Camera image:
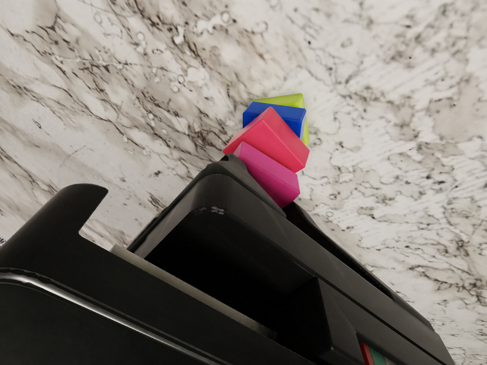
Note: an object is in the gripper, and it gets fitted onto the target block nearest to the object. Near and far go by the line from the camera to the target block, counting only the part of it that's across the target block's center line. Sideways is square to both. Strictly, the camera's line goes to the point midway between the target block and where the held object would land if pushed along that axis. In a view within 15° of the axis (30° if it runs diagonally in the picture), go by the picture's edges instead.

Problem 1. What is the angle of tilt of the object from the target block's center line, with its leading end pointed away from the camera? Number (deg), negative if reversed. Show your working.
Leading end at (251, 181)
10 mm back along its center line: (251, 193)
If it were straight, that would be at (244, 194)
The difference has a component of 2.7 px nearer to the camera
At about 1.68 px/mm, that's 2.7 / 1.68 = 1.6 mm
Its rear end leans asin(1.6 / 10) = 9° that way, so its leading end points further from the camera
Final answer: 9
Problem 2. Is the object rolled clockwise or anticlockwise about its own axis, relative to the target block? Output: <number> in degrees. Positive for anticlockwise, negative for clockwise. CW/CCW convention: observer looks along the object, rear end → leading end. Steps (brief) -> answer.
Across its leading end, its midline runs from (224, 165) to (277, 196)
Matched to the target block, that would run from (228, 160) to (273, 200)
So it's rolled about 12° anticlockwise
Final answer: 12
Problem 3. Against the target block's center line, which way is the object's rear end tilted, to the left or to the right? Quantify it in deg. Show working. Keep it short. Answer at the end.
Leading end at (251, 181)
10 mm back along its center line: (251, 193)
If it were straight, that would be at (244, 194)
The difference has a component of 5.1 px to the right
At about 2.3 px/mm, that's 5.1 / 2.3 = 2.2 mm
Its rear end leans asin(2.2 / 10) = 13° that way, so its leading end points to the left
Final answer: 13° right
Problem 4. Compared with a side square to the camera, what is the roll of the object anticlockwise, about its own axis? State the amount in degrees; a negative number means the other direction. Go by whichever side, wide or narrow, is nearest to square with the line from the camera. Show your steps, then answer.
Across its leading end, its midline runs from (224, 165) to (277, 196)
Square to the camera, that would run from (219, 179) to (284, 183)
So it's rolled about 31° clockwise
Final answer: -31
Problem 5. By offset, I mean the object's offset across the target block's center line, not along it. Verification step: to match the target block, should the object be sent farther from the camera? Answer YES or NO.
NO
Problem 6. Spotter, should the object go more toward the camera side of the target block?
Yes
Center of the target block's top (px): (262, 159)
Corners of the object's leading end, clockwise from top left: (242, 140), (298, 174), (259, 216), (208, 187)
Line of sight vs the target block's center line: 36°
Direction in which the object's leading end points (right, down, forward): [0.06, -0.55, 0.83]
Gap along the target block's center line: 12.1 mm
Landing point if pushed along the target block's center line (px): (259, 167)
